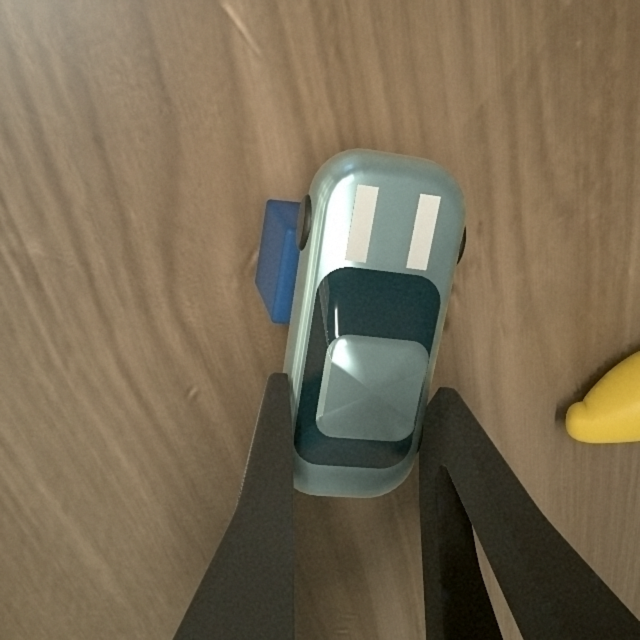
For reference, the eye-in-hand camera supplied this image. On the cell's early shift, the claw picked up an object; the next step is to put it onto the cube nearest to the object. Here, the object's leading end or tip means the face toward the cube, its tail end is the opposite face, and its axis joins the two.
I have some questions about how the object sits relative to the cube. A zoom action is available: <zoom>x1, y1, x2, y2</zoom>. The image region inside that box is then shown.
<zoom>160, 90, 500, 430</zoom>
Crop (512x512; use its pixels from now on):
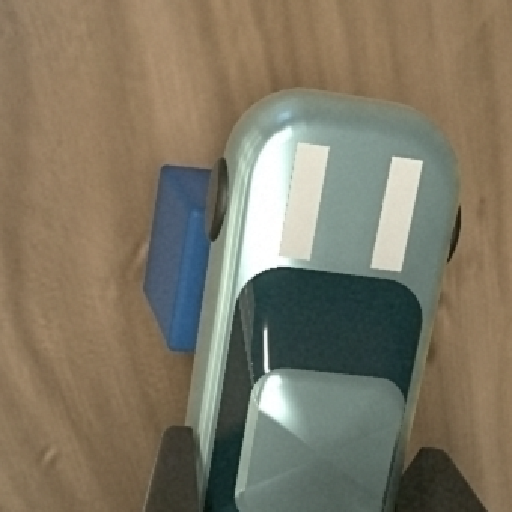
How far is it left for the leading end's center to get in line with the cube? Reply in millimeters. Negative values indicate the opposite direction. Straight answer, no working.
0
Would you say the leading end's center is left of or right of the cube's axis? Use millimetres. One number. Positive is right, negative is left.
0
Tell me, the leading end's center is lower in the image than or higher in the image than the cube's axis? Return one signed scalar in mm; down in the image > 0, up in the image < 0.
0
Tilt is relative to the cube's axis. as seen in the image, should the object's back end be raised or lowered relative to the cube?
it should be lowered.
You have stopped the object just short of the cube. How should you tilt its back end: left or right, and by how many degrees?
Right, 7°
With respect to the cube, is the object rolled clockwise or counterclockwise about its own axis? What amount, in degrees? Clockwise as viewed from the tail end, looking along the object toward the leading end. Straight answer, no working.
1 deg clockwise
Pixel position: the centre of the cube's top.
(253, 288)
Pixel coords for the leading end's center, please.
(296, 353)
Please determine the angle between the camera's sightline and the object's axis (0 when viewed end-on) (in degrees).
21
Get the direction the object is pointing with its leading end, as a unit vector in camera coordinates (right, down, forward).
[-0.15, -0.28, 0.95]
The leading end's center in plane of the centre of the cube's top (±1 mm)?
No
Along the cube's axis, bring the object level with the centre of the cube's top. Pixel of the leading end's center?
(252, 290)
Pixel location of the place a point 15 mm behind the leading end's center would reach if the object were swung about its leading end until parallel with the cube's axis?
(333, 407)
